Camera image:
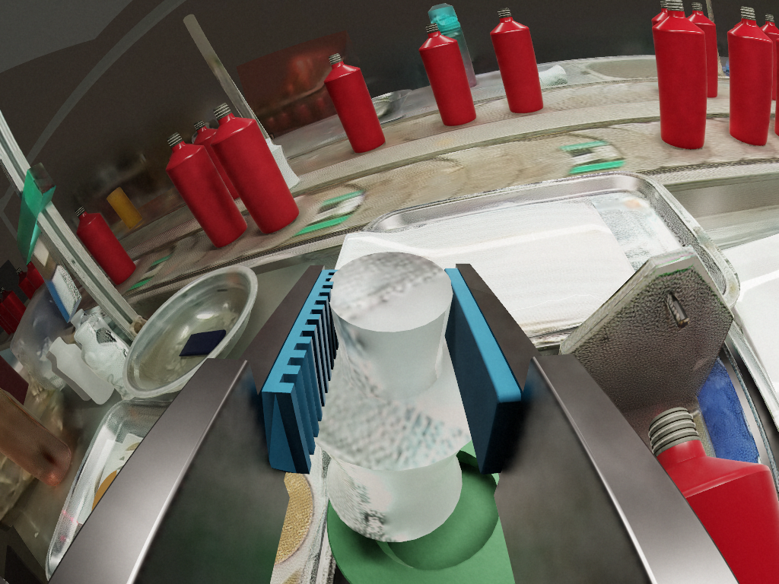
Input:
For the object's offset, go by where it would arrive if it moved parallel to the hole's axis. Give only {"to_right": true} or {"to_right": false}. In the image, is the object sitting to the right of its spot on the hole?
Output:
{"to_right": false}

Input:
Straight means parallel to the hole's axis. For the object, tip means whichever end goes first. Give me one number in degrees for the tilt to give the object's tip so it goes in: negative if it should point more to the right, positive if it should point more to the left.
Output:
-18°

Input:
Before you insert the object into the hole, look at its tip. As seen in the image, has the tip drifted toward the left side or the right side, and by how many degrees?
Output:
The left side, 18 degrees

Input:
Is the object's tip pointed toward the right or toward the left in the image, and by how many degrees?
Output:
Toward the left, 18°

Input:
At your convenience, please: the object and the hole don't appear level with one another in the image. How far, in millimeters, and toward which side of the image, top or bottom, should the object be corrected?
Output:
Toward the bottom, 9.5 mm

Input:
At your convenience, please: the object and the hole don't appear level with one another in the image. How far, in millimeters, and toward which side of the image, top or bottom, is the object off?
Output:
Toward the top, 9.5 mm

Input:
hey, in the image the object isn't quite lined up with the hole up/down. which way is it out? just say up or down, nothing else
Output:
up
